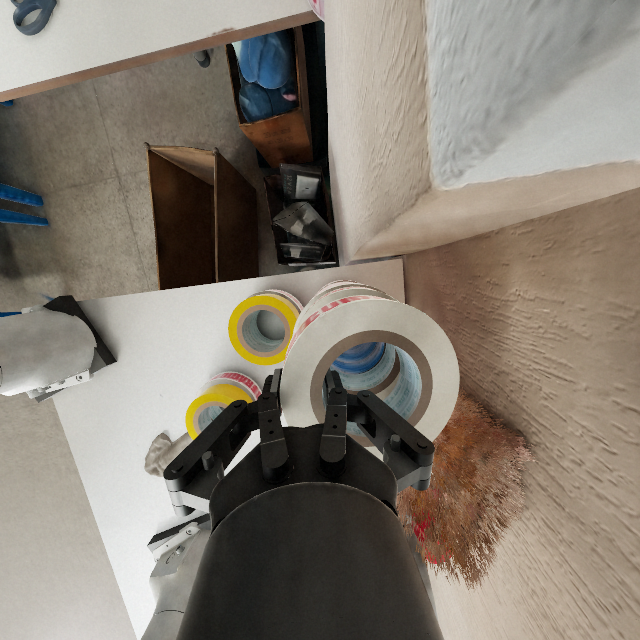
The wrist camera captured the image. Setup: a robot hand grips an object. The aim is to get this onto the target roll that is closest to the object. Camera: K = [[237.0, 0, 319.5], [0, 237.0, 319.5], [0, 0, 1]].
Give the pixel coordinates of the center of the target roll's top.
[357, 355]
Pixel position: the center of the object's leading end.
[359, 370]
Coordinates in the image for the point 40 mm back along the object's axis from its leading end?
[372, 391]
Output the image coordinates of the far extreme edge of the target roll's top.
[374, 414]
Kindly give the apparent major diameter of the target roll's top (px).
134 px
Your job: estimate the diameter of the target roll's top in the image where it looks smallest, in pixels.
127 px
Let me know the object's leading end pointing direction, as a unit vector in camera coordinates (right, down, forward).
[-0.08, -0.18, 0.98]
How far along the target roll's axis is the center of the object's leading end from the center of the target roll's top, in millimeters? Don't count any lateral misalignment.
Can't tell exactly from this far: roughly 24 to 51 mm. A closer look would settle it.
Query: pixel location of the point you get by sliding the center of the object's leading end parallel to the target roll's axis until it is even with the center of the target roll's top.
[356, 359]
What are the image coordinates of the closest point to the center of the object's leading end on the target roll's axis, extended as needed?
[360, 366]
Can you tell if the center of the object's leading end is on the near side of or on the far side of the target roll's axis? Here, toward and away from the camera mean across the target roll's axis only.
far side
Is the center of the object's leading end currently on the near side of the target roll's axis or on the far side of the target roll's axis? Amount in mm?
far side, 4.2 mm
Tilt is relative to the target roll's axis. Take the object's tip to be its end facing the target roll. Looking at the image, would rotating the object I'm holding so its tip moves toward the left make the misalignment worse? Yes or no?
Yes
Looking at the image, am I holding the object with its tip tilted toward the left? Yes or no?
Yes
